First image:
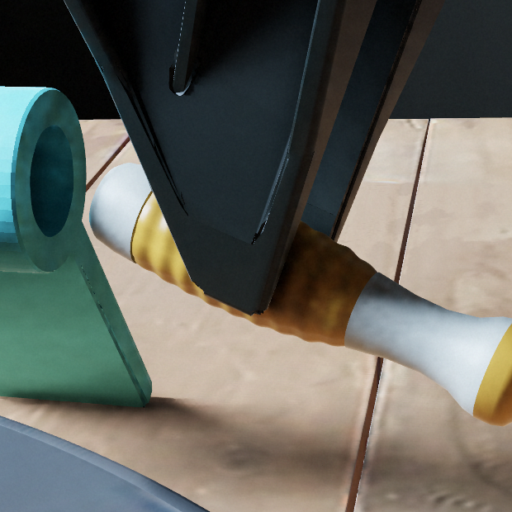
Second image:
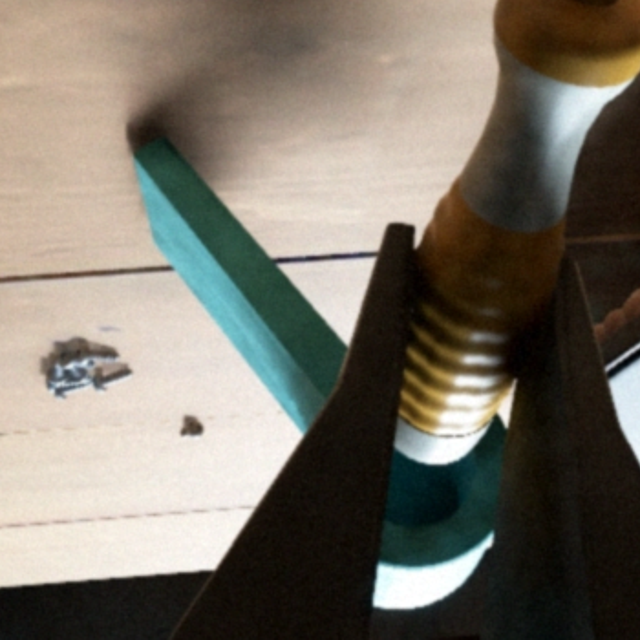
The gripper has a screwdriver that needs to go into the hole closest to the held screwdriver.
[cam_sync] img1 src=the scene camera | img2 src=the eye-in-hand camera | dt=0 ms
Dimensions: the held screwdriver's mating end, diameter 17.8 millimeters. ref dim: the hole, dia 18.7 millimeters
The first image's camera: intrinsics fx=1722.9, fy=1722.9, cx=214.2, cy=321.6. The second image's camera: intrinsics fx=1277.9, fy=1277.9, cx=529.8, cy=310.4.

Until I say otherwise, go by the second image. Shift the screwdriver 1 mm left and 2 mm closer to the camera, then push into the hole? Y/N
No. Swing the screwdriver's tail end 2 degrees left and 20 degrees closer to the camera, pivoting on its leading end. Then make that move, and push it straight in.
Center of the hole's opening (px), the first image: [52, 181]
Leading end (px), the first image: [104, 196]
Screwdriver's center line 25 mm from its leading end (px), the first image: [235, 254]
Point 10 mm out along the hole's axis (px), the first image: [108, 183]
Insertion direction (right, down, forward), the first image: [-0.95, -0.06, 0.30]
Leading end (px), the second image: [427, 432]
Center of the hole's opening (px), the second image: [414, 465]
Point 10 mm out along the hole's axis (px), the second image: [419, 445]
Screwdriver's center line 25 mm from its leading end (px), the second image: [467, 320]
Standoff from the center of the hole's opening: 10 mm
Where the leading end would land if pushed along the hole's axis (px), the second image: [421, 451]
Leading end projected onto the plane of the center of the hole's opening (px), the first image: [50, 194]
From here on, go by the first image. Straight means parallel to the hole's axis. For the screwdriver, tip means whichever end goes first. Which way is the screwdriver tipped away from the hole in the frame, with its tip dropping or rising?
rising
